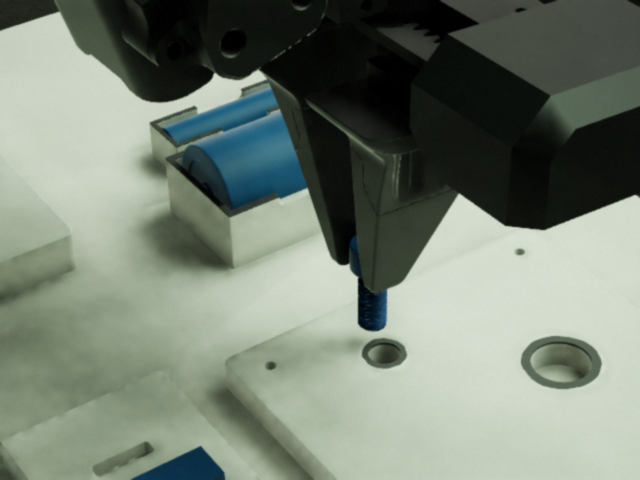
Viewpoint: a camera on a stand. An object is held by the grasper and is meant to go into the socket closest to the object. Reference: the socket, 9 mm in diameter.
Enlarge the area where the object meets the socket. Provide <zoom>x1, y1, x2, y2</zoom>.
<zoom>350, 280, 460, 390</zoom>
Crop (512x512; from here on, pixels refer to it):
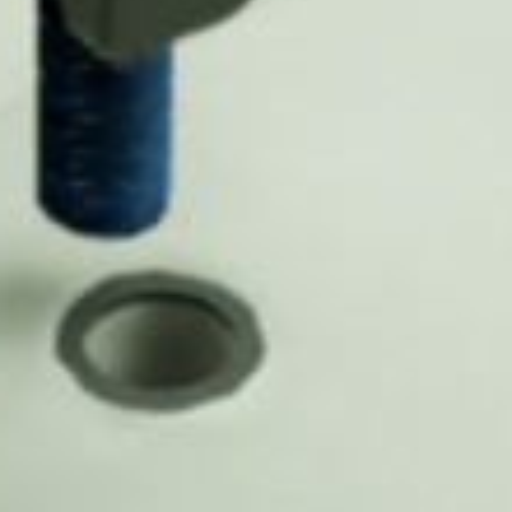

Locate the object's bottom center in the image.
x=103, y=201

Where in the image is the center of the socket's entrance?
x=160, y=340

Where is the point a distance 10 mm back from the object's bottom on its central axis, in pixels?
x=104, y=72

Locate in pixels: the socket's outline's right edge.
x=236, y=340

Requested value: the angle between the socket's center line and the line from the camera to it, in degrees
49

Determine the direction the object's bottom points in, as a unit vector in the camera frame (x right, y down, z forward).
[0.01, 0.80, 0.59]

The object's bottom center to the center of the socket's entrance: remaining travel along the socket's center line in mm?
6.5 mm

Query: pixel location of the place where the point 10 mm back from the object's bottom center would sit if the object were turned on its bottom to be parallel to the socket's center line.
x=102, y=73

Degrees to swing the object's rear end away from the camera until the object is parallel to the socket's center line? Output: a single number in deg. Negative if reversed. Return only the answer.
-1

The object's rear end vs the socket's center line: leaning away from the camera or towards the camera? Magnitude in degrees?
1° away

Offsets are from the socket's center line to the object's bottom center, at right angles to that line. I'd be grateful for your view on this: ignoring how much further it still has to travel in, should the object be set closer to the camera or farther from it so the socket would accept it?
closer

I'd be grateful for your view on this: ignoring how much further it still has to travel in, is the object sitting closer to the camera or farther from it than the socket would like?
farther
